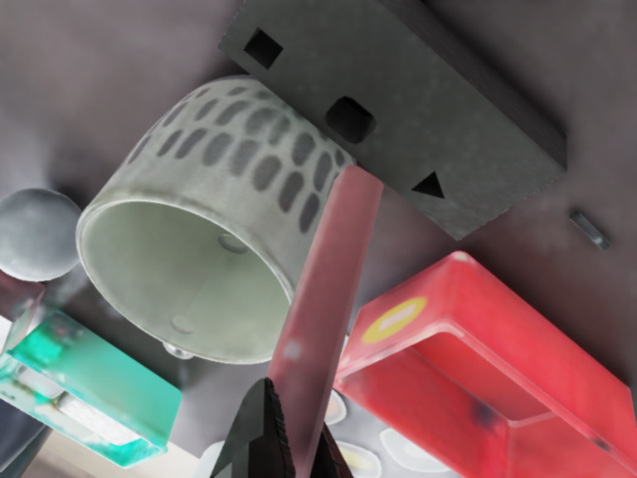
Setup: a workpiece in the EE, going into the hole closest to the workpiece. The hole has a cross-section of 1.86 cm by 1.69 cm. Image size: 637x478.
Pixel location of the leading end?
[358, 185]
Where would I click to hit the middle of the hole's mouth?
[350, 121]
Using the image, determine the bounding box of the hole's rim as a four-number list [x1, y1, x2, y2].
[325, 96, 376, 144]
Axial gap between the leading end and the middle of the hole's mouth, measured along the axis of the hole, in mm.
27.0 mm
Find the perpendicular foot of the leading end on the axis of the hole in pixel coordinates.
[331, 159]
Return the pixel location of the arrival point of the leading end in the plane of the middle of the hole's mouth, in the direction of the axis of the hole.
[374, 145]
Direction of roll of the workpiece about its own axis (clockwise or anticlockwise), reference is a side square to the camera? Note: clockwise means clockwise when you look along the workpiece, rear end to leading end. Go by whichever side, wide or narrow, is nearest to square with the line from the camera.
clockwise
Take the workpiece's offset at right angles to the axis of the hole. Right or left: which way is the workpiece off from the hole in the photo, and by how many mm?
Right, 13.0 mm
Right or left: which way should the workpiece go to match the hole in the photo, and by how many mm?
Left, 13.0 mm
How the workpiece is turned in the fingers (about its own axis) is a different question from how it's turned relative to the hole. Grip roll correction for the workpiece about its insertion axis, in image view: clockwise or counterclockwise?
clockwise
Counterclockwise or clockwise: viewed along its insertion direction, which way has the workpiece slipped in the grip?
It has slipped counterclockwise in the grip.
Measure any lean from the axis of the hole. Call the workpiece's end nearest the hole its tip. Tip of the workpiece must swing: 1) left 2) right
2
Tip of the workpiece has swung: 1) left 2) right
1
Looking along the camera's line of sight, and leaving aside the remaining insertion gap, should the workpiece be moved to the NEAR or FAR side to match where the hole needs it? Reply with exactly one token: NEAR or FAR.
NEAR
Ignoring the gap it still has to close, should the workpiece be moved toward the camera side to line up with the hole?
Yes
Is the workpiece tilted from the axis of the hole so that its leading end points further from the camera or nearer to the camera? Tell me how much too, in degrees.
1° nearer
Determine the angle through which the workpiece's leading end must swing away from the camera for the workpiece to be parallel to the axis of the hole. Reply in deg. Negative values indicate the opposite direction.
1
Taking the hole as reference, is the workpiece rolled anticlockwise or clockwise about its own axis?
anticlockwise
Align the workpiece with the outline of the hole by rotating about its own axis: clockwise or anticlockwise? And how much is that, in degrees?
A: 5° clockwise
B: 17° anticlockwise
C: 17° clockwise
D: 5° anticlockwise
A
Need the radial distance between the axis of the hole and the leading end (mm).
14.2
